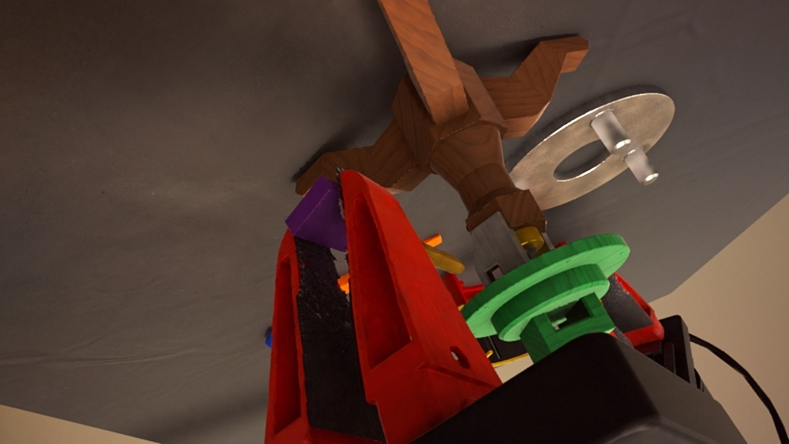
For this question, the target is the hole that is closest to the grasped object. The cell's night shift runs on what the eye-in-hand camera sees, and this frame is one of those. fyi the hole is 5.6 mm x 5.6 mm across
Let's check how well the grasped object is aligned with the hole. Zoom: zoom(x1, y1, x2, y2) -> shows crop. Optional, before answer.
zoom(410, 200, 540, 330)
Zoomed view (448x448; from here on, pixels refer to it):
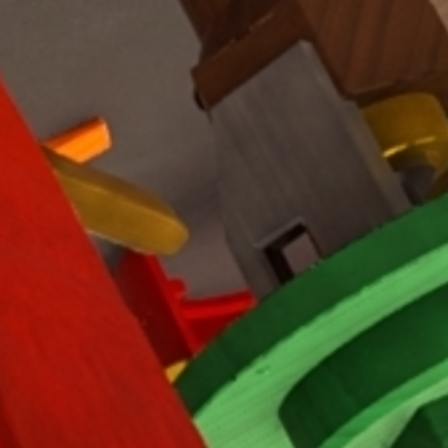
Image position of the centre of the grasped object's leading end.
(170, 231)
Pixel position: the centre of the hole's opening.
(291, 258)
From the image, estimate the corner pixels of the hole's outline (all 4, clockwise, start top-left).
(259, 248), (299, 221), (323, 268), (283, 295)
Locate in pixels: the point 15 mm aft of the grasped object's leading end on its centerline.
(88, 198)
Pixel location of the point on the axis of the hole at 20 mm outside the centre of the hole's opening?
(186, 256)
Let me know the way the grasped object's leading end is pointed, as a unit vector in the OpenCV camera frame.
[0.60, 0.27, 0.75]
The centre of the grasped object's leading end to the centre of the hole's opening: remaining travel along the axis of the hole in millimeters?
23.6 mm
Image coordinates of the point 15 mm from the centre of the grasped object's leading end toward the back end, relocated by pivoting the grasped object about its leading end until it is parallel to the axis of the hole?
(80, 229)
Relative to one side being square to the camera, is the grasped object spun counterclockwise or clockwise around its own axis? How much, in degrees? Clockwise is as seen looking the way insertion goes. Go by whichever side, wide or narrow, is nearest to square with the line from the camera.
Clockwise, 24.0°
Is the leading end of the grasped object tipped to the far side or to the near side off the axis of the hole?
Far side
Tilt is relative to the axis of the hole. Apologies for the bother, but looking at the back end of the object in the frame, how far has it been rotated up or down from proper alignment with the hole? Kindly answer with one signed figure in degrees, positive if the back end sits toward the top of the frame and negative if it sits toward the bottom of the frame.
+11.2°
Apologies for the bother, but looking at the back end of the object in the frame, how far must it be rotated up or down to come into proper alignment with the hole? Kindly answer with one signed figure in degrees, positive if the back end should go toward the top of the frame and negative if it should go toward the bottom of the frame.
-11.2°
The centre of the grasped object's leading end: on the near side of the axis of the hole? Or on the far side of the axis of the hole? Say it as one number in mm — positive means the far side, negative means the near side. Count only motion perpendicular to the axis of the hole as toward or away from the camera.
-0.5
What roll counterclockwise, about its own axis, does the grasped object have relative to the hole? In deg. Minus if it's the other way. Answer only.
17.0
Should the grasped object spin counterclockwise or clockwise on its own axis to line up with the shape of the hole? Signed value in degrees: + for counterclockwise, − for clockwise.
-17.0
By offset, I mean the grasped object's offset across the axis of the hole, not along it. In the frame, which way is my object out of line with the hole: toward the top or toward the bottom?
top
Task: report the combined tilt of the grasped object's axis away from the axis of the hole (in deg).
11.5°
